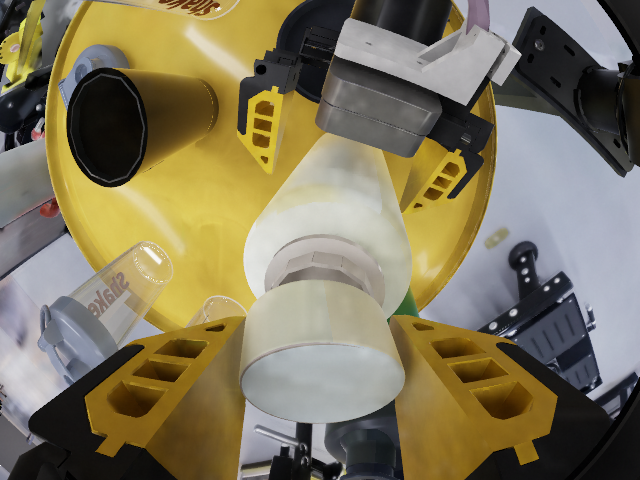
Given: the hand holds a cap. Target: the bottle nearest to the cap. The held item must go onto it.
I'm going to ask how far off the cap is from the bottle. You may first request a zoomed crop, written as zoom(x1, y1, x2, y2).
zoom(200, 200, 440, 440)
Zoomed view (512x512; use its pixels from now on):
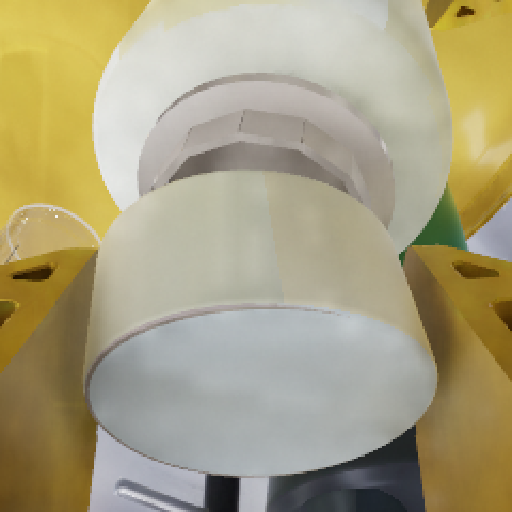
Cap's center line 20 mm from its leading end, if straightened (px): (224, 381)
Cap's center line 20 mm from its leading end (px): (249, 389)
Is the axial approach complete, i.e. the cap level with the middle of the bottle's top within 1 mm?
No
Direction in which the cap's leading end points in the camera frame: [-0.03, -0.53, 0.85]
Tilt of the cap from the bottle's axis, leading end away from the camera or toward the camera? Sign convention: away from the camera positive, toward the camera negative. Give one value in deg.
-3
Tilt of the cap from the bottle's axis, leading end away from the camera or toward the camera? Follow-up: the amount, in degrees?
Toward, 3 deg
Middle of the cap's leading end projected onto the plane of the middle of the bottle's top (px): (255, 228)
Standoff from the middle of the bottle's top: 11 mm
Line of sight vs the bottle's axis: 40 deg
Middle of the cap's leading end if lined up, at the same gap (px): (245, 276)
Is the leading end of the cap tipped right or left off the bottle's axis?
Left
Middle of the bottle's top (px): (255, 229)
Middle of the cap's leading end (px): (246, 274)
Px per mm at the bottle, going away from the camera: 4.7
